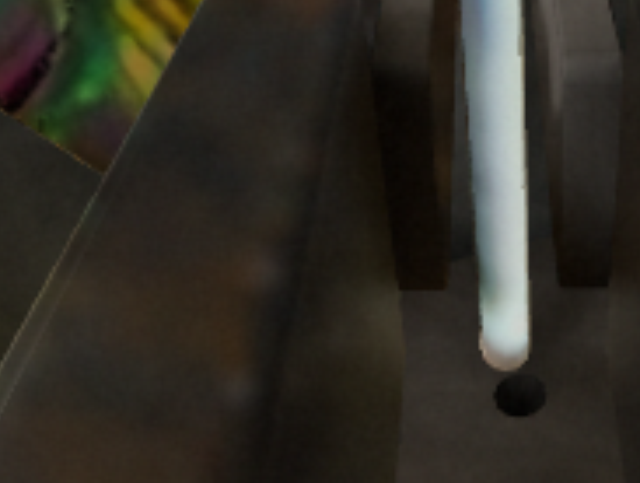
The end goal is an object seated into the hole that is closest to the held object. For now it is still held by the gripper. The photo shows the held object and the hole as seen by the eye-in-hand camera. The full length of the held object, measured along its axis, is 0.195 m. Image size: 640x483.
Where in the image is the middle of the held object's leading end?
[505, 350]
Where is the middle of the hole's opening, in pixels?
[520, 394]
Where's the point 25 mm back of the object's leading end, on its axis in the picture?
[500, 248]
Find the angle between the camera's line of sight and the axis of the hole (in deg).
44
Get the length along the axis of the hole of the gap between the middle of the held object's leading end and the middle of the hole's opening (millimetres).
6.5
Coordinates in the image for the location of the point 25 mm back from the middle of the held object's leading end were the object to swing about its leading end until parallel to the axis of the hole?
[486, 221]
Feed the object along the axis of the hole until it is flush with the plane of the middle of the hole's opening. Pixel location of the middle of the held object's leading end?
[510, 381]
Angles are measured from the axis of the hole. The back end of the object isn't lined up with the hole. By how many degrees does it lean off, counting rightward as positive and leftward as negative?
+4°
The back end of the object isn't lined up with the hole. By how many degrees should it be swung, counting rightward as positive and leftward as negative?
-4°
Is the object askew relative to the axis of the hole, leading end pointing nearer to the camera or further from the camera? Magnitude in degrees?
13 deg further
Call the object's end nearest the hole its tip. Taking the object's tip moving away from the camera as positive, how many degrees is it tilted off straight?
13°
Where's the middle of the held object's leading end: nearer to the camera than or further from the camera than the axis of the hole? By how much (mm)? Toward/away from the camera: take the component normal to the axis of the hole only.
2.9 mm further
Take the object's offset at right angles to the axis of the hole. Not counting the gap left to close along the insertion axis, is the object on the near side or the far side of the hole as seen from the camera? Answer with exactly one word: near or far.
far
